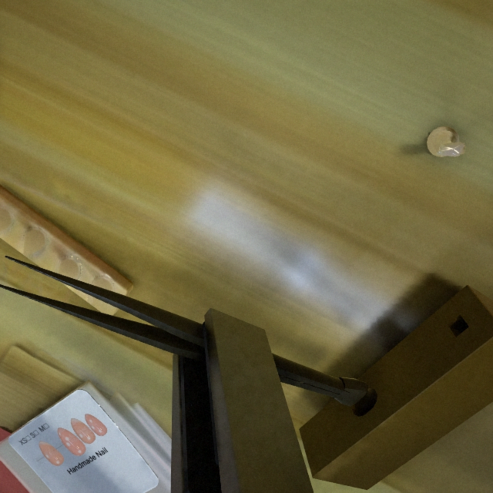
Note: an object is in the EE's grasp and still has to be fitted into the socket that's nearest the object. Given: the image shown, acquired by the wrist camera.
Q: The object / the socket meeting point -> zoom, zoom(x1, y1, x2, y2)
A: zoom(270, 333, 430, 493)
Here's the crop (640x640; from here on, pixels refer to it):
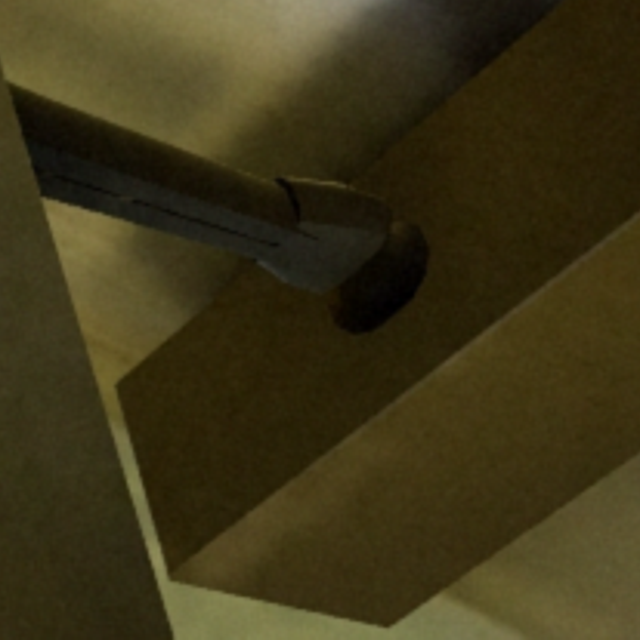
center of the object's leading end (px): (357, 248)
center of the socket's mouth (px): (378, 278)
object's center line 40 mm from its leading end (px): (66, 148)
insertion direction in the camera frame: [0.80, 0.39, 0.46]
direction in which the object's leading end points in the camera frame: [0.81, 0.39, 0.45]
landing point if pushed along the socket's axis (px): (400, 264)

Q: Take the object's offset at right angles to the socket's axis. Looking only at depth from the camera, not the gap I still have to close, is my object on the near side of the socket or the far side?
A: It's on the near side.

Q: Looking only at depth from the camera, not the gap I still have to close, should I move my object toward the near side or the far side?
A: Toward the far side.
